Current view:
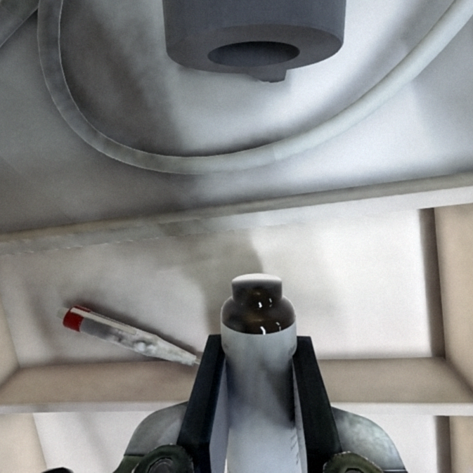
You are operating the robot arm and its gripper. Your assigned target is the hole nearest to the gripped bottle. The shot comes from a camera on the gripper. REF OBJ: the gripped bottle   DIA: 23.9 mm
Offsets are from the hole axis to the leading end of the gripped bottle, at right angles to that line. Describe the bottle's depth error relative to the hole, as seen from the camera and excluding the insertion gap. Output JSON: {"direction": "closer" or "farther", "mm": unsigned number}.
{"direction": "closer", "mm": 7}

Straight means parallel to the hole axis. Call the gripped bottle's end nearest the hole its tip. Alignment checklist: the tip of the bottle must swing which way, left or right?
right

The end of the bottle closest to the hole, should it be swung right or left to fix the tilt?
It should be swung right.

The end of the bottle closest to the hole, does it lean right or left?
It leans left.

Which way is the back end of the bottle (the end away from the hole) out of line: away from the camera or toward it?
Toward it
